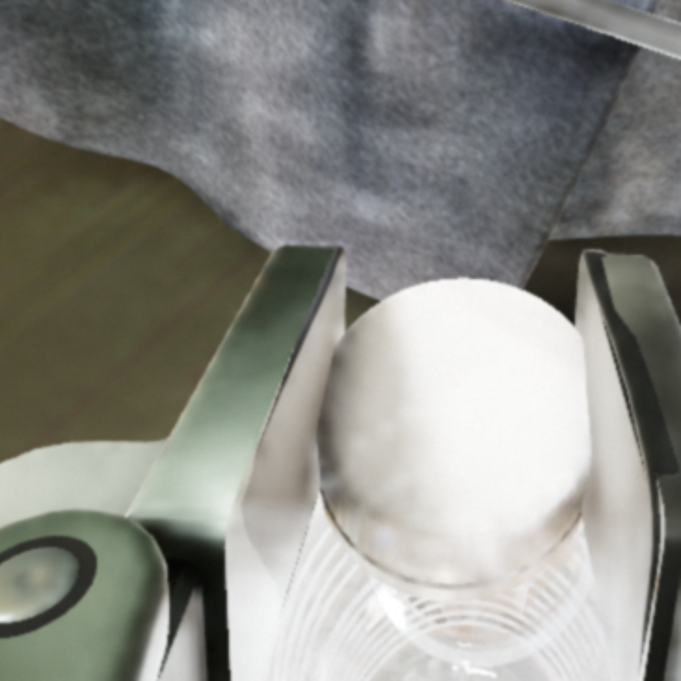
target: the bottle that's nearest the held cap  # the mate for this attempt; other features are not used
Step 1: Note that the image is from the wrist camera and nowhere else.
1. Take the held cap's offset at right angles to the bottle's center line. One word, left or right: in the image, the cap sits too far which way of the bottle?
left
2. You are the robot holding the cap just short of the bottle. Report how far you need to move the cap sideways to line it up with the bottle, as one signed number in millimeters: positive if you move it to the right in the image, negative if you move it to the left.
+3 mm
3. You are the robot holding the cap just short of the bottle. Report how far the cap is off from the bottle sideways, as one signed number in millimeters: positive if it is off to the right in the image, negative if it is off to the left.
-3 mm
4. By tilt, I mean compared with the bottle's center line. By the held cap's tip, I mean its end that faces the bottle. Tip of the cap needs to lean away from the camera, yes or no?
Yes
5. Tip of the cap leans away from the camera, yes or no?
No
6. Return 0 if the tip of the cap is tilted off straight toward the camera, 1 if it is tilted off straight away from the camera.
0
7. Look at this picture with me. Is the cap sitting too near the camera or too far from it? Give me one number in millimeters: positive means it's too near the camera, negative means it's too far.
+2 mm
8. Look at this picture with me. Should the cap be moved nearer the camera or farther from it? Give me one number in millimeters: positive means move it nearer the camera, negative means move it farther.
-2 mm
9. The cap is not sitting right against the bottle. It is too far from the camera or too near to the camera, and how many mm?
Too near to the camera, by 2 mm.
